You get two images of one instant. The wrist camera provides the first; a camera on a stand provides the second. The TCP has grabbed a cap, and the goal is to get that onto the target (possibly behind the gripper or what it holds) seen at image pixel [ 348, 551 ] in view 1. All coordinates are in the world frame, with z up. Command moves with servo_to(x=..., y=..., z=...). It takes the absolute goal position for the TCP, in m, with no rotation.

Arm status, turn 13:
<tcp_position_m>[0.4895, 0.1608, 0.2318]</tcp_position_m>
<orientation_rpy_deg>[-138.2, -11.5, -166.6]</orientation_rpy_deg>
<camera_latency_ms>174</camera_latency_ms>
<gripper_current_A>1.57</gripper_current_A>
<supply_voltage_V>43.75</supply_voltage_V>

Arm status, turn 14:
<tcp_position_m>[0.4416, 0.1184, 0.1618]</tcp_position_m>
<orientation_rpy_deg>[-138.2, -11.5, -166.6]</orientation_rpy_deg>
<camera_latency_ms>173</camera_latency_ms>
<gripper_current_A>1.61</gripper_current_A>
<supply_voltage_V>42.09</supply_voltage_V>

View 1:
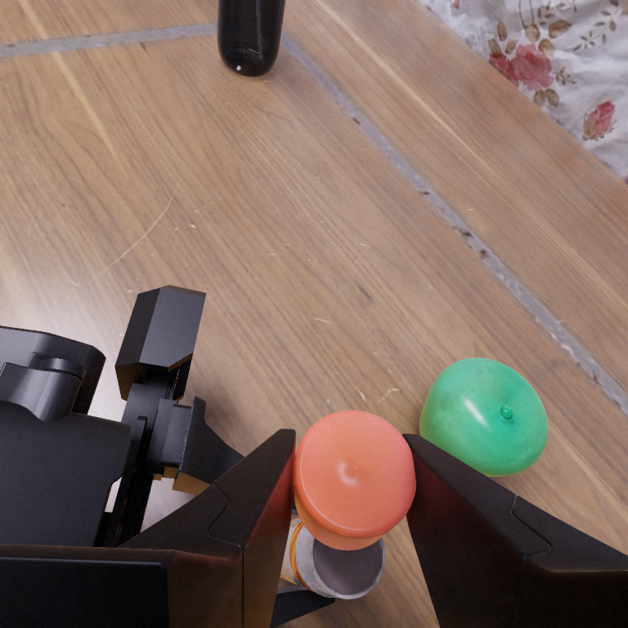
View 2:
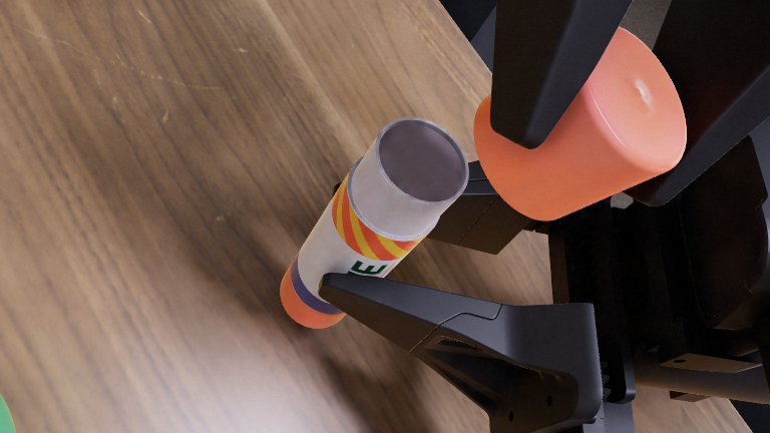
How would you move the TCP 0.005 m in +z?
servo_to(x=0.4416, y=0.1184, z=0.1668)
